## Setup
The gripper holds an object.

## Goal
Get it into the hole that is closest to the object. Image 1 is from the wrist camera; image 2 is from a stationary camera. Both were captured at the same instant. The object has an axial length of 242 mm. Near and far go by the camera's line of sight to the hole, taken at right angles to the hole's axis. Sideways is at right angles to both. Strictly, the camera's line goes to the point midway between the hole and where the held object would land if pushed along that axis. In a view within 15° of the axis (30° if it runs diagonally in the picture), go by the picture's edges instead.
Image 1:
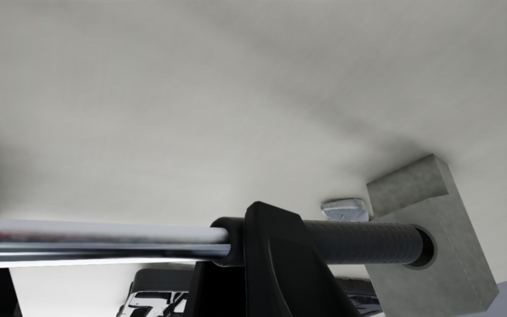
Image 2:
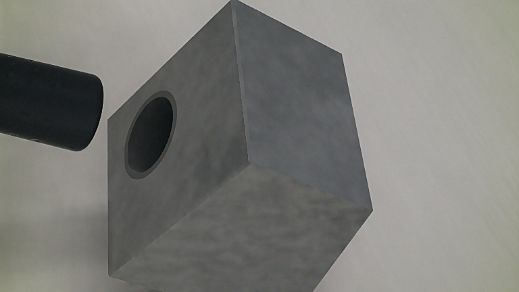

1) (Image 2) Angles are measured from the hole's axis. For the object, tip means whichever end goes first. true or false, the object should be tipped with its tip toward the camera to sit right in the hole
false
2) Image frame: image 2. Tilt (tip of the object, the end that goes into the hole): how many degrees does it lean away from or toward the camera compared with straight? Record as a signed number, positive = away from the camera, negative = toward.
-6°
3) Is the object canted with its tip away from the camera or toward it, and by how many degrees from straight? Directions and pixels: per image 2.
Tip toward the camera, 6°
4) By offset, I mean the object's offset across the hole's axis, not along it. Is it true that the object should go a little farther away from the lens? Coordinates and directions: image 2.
No
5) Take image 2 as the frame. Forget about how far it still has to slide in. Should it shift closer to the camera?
Yes
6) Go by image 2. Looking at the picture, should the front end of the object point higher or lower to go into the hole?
lower
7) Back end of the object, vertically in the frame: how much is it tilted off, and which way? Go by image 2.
7°, down
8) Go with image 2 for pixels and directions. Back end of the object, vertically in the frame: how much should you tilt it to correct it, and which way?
7°, up
